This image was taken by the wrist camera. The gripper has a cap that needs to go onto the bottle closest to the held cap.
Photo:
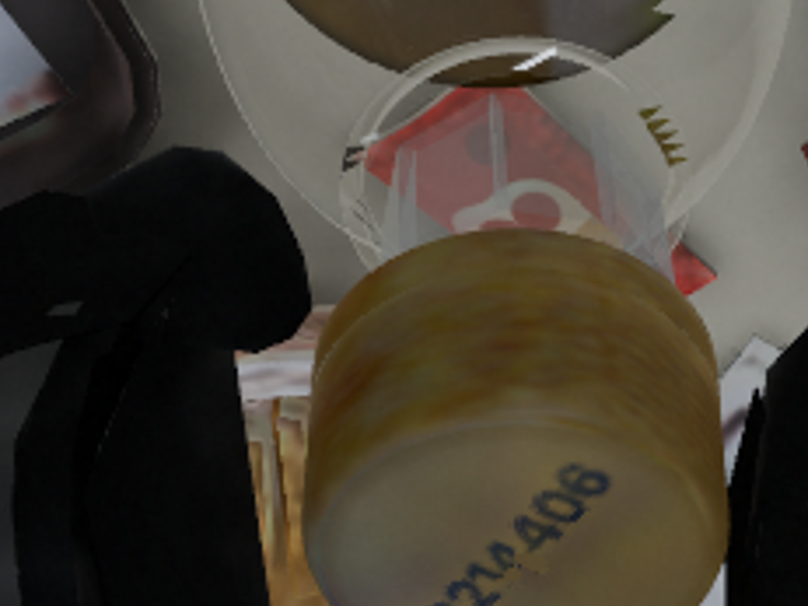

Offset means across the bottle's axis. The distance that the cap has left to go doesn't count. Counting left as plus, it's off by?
1 mm
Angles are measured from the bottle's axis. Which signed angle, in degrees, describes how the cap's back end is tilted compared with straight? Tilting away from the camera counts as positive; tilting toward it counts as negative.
+2°
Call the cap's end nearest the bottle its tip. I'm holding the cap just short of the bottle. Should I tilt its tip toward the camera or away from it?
Away from the camera.
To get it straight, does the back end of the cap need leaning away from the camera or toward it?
Toward the camera
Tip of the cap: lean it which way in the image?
Left
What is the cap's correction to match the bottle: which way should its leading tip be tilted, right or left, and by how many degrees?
Left, 2 degrees
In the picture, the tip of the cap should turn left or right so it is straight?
left
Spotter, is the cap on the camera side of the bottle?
Yes
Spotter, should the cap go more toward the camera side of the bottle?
No
